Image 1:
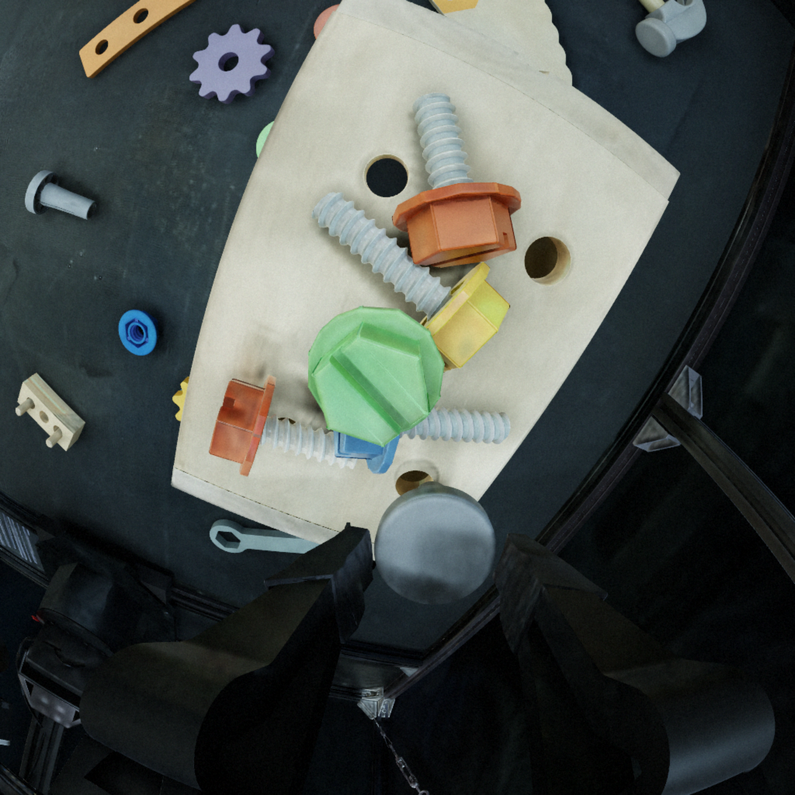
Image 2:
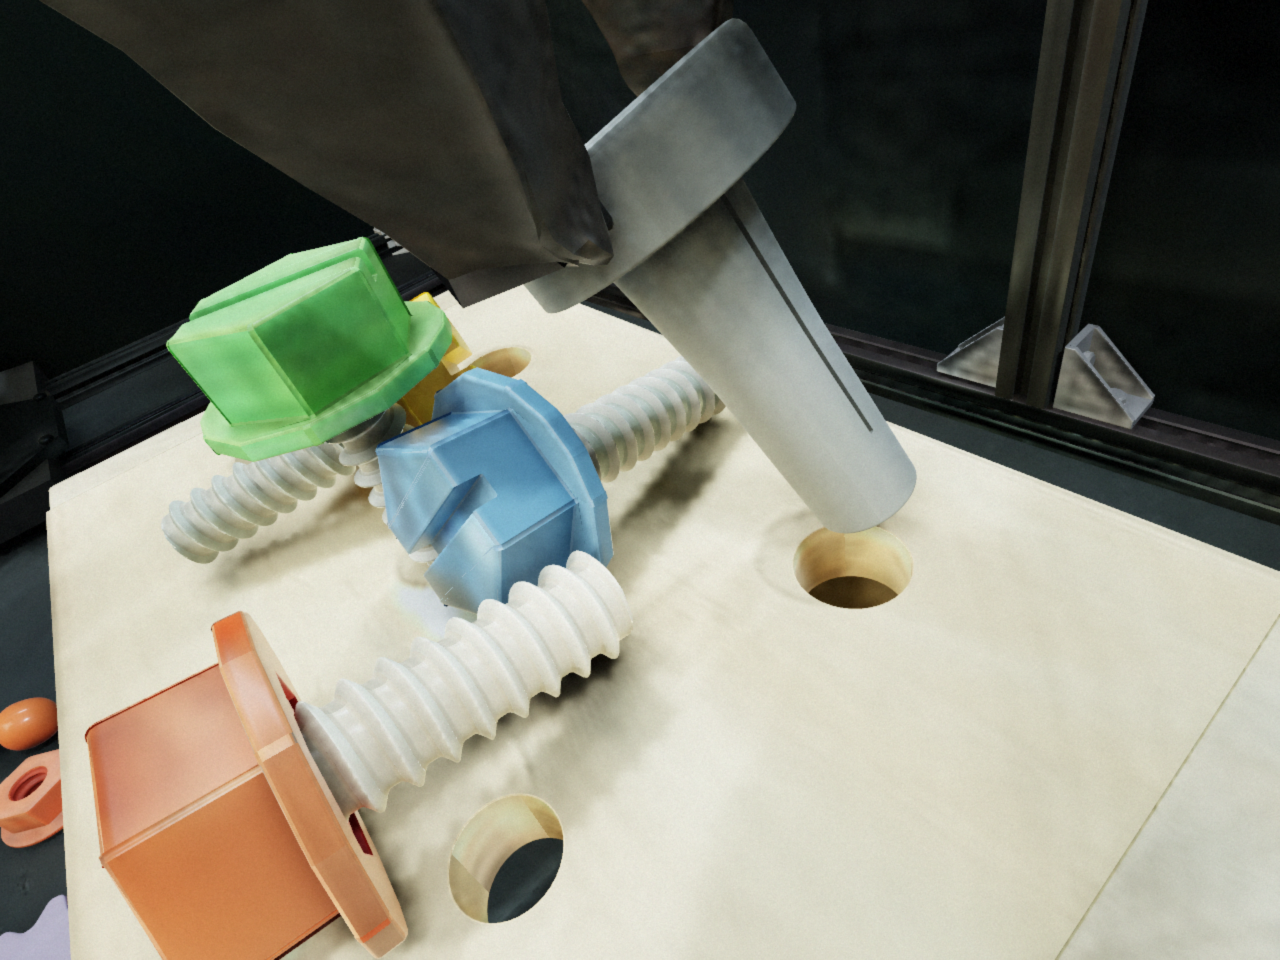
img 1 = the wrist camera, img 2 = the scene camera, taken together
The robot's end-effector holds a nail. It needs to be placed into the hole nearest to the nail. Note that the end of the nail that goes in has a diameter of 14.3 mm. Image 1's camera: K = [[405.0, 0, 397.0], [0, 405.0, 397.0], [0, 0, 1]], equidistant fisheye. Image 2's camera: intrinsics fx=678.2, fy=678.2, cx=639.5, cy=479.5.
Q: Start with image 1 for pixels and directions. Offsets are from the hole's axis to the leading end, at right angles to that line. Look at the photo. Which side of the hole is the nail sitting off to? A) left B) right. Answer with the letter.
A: B
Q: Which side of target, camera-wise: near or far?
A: Far.
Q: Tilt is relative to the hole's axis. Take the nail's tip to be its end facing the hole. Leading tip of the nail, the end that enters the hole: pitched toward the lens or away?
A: Away
